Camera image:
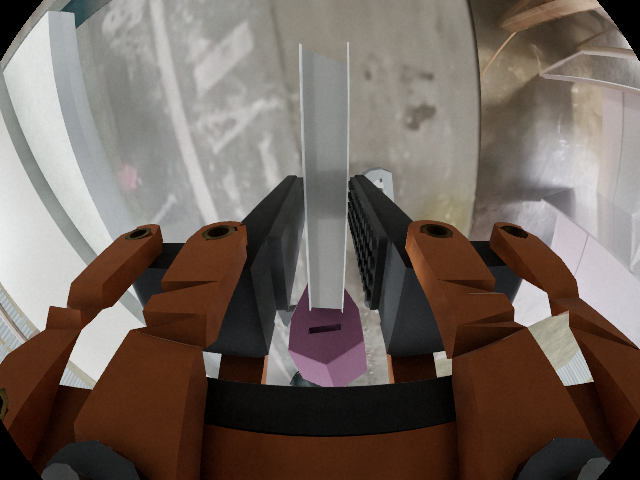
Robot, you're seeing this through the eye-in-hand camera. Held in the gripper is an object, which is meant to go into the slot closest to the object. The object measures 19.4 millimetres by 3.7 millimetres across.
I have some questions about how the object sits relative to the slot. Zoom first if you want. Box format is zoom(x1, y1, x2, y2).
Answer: zoom(240, 160, 440, 360)
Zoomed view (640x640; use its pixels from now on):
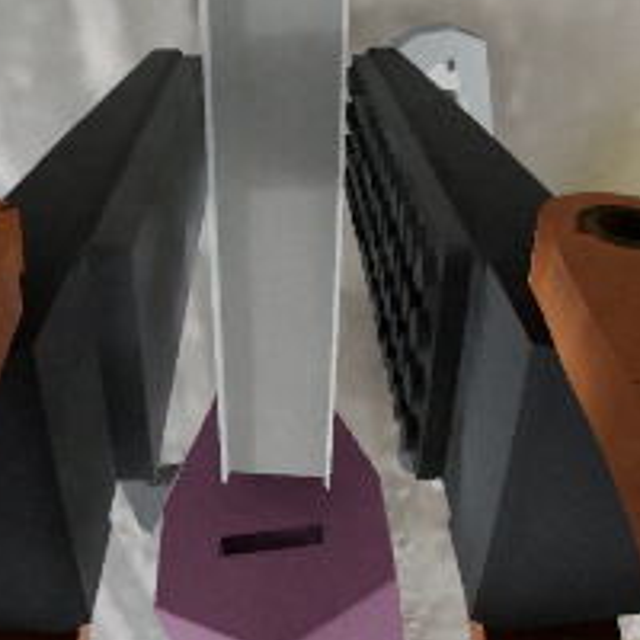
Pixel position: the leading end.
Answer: (276, 478)
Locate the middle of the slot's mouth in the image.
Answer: (271, 540)
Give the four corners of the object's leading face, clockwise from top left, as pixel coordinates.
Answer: (225, 468), (329, 473), (329, 488), (222, 481)
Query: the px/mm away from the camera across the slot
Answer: 3.9
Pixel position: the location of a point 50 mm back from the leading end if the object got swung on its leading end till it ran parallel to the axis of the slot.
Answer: (218, 249)
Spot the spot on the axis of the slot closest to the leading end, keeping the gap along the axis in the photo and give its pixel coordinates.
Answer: (255, 487)
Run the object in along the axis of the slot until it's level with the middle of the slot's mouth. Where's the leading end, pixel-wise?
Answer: (290, 531)
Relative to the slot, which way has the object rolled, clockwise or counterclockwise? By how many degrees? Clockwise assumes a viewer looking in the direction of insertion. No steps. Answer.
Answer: clockwise, 7°
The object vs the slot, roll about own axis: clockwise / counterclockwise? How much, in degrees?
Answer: clockwise, 7°
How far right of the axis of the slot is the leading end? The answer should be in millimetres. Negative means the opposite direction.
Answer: +4
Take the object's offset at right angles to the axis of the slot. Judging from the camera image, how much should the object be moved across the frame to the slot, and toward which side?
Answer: 4 mm toward the left
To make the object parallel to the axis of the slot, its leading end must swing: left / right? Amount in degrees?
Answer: right, 10°
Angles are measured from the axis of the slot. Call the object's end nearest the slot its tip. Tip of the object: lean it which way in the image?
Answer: Right
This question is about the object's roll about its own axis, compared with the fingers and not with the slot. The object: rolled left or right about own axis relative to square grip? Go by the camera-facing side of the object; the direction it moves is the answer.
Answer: left
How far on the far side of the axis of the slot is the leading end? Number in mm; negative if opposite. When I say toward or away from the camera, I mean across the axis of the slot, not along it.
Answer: +1
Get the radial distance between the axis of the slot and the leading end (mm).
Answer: 4 mm
